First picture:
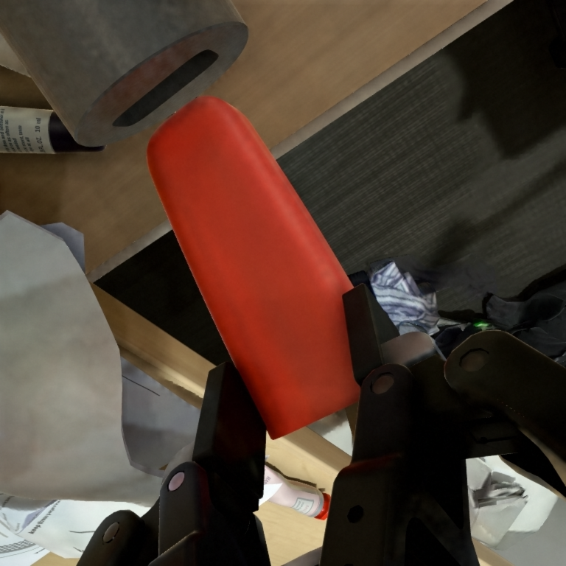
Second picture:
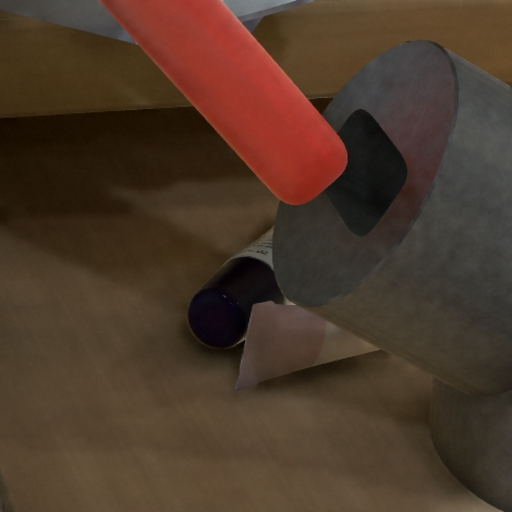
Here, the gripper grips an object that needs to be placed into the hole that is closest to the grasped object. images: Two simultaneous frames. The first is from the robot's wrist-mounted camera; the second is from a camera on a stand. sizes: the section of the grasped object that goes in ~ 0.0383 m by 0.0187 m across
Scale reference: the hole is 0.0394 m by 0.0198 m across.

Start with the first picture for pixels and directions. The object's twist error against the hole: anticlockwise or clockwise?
The twist error is anticlockwise.

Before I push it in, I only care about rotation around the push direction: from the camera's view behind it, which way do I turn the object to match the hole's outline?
Clockwise

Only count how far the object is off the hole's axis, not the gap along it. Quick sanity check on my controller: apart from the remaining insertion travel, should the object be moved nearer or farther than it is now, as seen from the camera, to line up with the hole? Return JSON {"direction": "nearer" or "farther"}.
{"direction": "nearer"}

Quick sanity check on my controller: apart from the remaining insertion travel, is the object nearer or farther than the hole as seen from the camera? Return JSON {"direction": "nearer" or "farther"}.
{"direction": "farther"}

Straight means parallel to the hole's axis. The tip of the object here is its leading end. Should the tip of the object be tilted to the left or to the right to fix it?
The tip should be tilted to the left.

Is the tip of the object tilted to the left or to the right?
The tip is tilted to the right.

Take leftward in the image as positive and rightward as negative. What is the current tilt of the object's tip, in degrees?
-5°

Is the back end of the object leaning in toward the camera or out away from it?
toward

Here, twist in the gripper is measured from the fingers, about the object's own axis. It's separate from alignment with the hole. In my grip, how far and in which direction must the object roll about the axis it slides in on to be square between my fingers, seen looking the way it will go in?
3° clockwise
